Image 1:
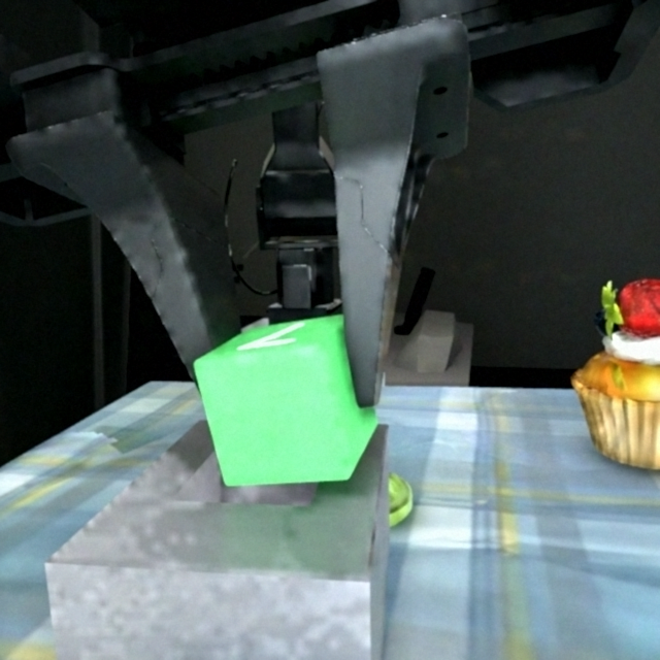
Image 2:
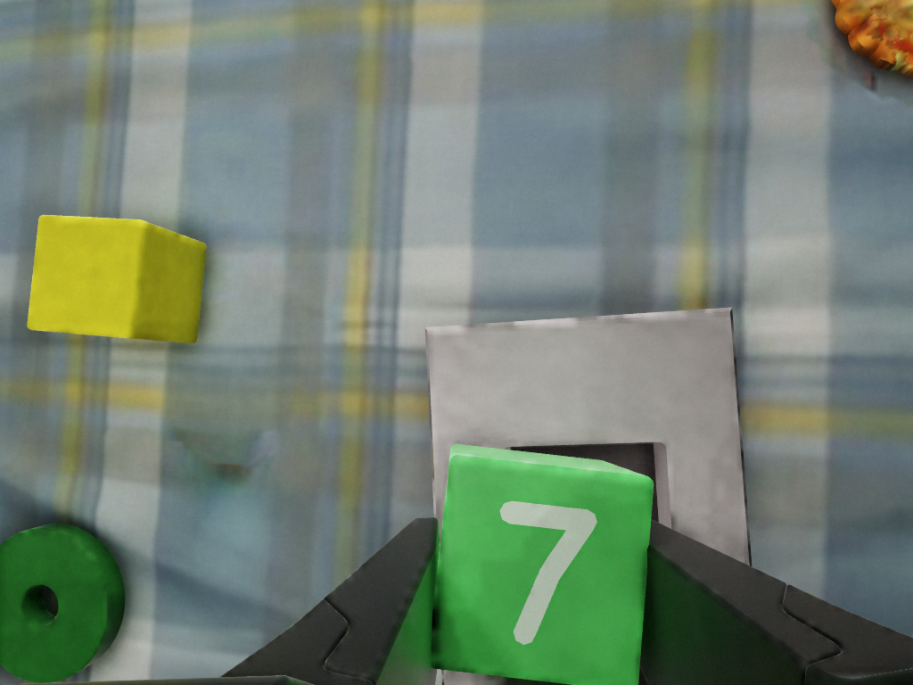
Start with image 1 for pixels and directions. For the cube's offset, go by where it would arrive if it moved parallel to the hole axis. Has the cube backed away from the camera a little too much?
No
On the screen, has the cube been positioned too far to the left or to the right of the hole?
It has been positioned too far to the right.
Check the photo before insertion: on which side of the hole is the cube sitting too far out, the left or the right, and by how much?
The right, 12 mm
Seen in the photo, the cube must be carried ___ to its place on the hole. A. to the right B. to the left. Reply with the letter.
B
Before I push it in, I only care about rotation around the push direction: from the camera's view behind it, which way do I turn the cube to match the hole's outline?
Counterclockwise
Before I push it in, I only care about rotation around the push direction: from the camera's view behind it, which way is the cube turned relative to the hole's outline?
Clockwise
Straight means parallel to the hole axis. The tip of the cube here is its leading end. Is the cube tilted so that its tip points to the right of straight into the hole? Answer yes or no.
yes
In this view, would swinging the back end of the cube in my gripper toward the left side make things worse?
Yes
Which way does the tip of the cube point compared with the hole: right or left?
Right
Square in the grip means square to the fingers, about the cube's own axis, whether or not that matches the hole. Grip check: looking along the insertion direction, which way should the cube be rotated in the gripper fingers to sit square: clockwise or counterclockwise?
Counterclockwise
